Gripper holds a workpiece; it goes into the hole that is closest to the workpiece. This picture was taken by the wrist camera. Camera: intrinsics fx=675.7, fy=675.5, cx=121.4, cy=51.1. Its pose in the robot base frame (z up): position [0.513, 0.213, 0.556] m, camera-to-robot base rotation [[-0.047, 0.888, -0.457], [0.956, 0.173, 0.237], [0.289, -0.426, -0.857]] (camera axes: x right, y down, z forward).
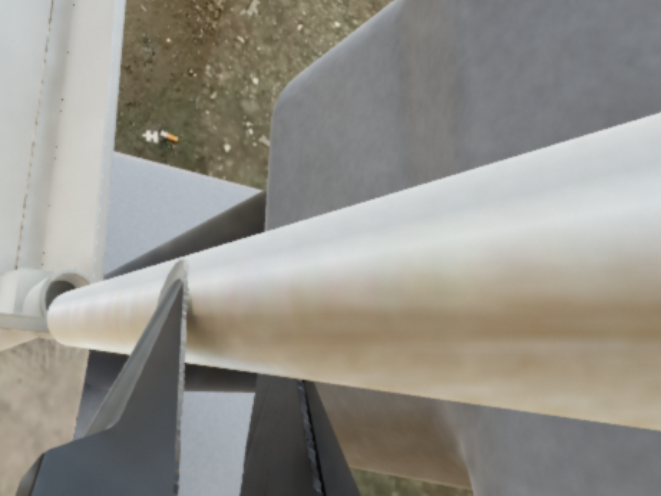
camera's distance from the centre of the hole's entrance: 21.6 cm
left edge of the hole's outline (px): x=45, y=298
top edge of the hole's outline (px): x=70, y=273
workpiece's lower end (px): x=72, y=318
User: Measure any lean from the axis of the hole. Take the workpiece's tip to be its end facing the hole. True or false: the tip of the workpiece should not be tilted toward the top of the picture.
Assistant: True
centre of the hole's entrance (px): x=70, y=299
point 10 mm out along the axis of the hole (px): x=77, y=295
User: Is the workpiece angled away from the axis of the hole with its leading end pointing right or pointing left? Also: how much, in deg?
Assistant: right, 3 degrees
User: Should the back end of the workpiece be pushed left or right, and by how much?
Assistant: Right, 3°
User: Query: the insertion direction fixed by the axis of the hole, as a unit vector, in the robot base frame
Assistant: [0.00, 0.00, -1.00]
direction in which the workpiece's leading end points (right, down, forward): [-0.23, 0.37, 0.90]
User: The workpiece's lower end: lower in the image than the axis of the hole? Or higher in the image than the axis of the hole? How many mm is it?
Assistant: lower, 6.2 mm
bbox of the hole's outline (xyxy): [45, 273, 94, 326]
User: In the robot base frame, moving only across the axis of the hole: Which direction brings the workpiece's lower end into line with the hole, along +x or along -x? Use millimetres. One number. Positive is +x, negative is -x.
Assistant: -6.3
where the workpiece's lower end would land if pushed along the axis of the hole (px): x=62, y=321
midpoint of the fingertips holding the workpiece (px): x=228, y=289
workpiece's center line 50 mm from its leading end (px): x=111, y=315
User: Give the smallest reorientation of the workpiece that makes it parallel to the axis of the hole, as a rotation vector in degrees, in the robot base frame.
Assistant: [-3, -4, 0]
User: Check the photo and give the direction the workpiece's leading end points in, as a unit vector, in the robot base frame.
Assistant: [-0.07, 0.05, -1.00]
